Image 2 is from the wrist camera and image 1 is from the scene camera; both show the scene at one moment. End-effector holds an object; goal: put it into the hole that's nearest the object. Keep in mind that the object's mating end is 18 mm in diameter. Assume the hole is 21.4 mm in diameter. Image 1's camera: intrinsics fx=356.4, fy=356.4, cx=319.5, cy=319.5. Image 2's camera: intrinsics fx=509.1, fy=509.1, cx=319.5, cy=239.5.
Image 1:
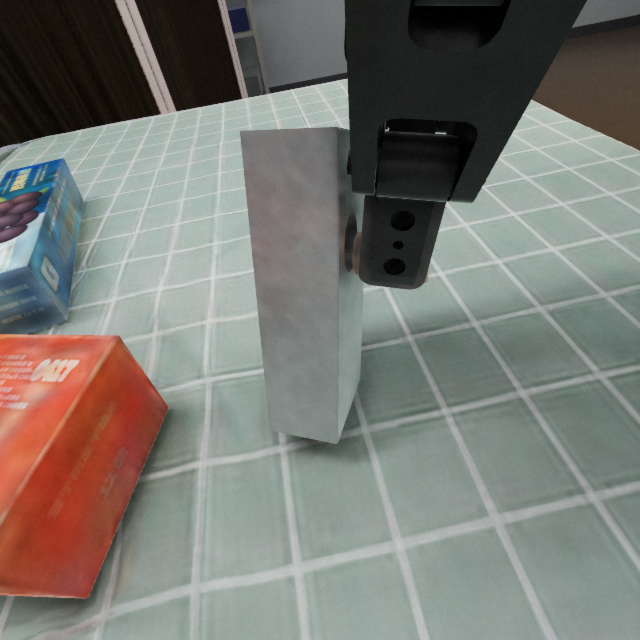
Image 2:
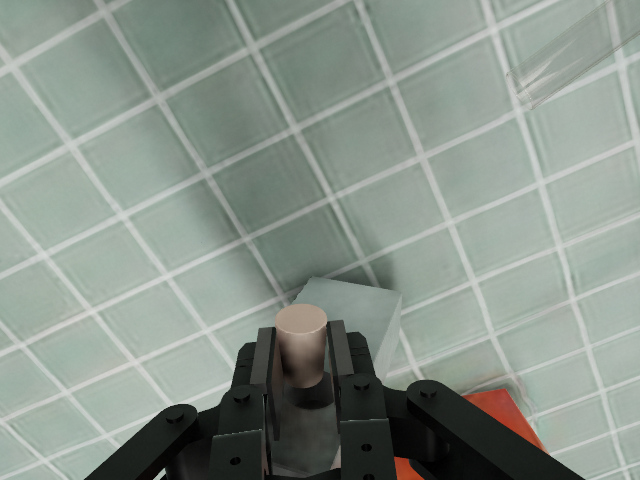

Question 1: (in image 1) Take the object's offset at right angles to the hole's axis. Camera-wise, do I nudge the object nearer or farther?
nearer
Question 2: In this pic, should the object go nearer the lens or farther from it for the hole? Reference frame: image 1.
Nearer
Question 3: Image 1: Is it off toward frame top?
No
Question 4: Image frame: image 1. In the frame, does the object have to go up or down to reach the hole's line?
It has to go up in the frame.
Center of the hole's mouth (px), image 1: (351, 242)
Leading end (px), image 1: (356, 253)
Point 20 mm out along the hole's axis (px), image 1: (407, 245)
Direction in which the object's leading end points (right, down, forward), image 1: [-0.96, -0.09, 0.28]
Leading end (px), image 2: (303, 374)
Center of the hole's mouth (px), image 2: (311, 388)
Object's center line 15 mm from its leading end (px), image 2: (301, 343)
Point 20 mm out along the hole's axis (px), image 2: (310, 346)
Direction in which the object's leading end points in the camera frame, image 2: [0.01, 0.89, 0.46]
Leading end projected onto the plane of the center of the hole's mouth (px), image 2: (303, 376)
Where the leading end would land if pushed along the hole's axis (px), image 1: (354, 253)
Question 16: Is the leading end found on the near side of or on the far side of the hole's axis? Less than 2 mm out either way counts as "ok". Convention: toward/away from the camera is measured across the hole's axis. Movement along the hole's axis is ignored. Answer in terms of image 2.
Far side
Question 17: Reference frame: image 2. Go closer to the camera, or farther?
Closer.
